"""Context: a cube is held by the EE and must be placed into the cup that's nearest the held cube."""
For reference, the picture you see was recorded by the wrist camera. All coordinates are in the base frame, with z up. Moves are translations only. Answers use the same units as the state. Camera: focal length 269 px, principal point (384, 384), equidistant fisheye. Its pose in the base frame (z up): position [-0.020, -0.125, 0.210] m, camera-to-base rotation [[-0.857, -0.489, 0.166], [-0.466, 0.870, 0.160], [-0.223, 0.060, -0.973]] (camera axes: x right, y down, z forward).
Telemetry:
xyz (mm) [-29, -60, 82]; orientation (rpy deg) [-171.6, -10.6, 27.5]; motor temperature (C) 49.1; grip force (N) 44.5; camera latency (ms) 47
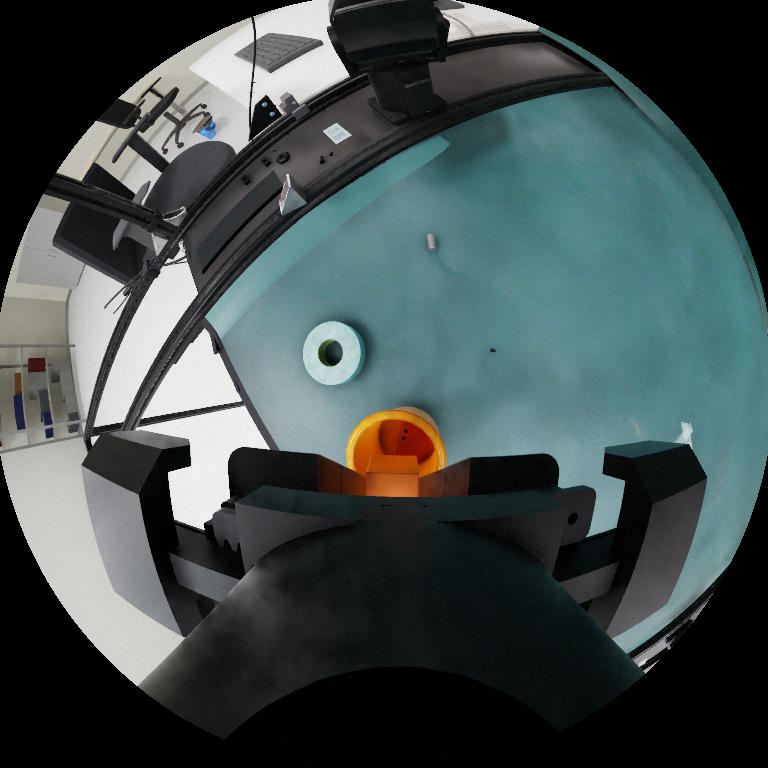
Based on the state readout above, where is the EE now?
[-29, -60, 82]
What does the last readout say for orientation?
[-171.6, -10.6, 27.5]
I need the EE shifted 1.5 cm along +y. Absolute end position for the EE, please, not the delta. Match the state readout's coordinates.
[-29, -45, 82]
